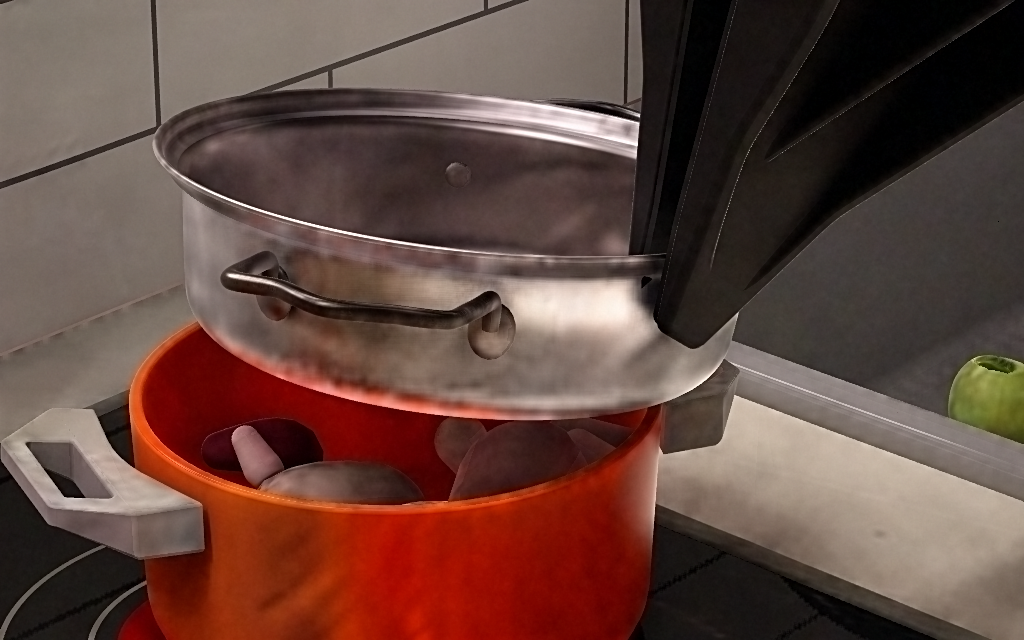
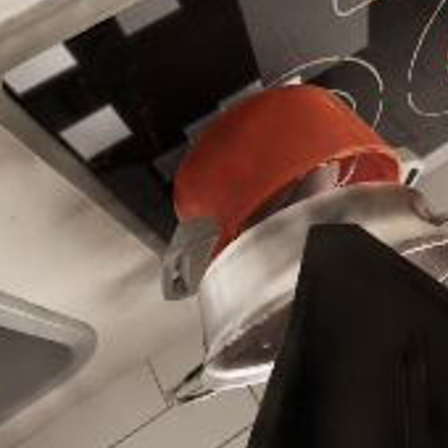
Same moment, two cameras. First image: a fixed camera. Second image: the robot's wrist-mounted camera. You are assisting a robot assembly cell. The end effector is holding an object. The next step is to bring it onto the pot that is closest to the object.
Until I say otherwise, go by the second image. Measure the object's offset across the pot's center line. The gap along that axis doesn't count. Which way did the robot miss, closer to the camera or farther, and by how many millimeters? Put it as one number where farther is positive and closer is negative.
-7.9 mm
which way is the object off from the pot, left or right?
left
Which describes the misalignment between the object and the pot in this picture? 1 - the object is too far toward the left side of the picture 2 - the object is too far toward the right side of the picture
1
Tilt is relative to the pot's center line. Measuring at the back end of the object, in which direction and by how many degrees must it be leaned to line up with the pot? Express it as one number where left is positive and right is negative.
-10°
